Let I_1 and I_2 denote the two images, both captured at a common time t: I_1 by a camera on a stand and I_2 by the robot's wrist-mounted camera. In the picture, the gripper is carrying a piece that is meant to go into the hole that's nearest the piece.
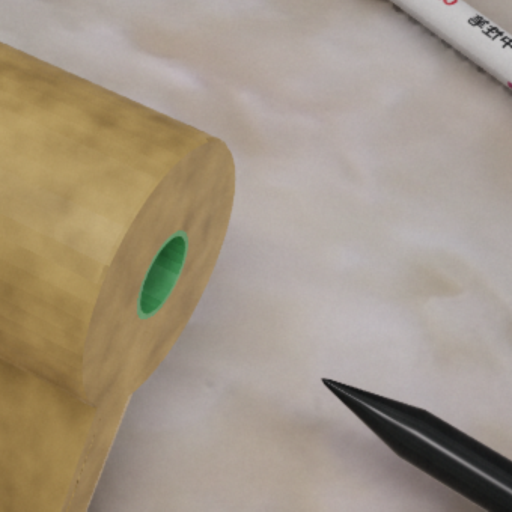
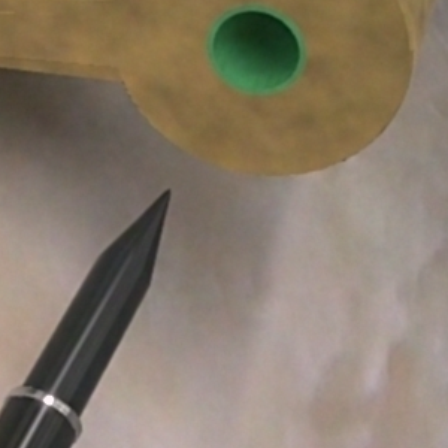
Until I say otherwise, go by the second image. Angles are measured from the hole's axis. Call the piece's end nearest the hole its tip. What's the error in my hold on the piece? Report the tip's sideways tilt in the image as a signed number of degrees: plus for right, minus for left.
3°
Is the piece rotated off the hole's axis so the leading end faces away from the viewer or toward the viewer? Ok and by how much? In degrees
toward, 15 degrees
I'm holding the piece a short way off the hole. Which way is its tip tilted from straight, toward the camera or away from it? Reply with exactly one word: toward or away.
toward
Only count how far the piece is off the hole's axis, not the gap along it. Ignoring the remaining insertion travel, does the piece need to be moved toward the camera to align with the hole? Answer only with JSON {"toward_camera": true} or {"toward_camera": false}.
{"toward_camera": true}
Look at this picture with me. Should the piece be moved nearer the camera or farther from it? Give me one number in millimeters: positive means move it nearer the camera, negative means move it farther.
+8 mm
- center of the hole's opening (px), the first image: [163, 275]
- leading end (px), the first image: [321, 378]
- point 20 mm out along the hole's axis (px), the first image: [275, 329]
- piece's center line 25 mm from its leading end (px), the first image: [462, 464]
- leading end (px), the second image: [170, 188]
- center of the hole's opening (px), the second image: [255, 50]
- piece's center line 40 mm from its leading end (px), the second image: [45, 411]
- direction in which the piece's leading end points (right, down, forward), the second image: [0.45, -0.79, 0.42]
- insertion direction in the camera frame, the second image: [0.34, -0.68, 0.64]
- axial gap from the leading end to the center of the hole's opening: 28 mm
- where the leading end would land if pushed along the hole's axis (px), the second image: [220, 82]
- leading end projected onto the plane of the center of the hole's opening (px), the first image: [166, 302]
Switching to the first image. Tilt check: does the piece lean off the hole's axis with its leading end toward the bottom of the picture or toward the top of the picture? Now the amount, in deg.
up, 5 degrees
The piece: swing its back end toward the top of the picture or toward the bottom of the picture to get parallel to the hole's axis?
up
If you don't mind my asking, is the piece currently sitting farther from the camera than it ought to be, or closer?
farther
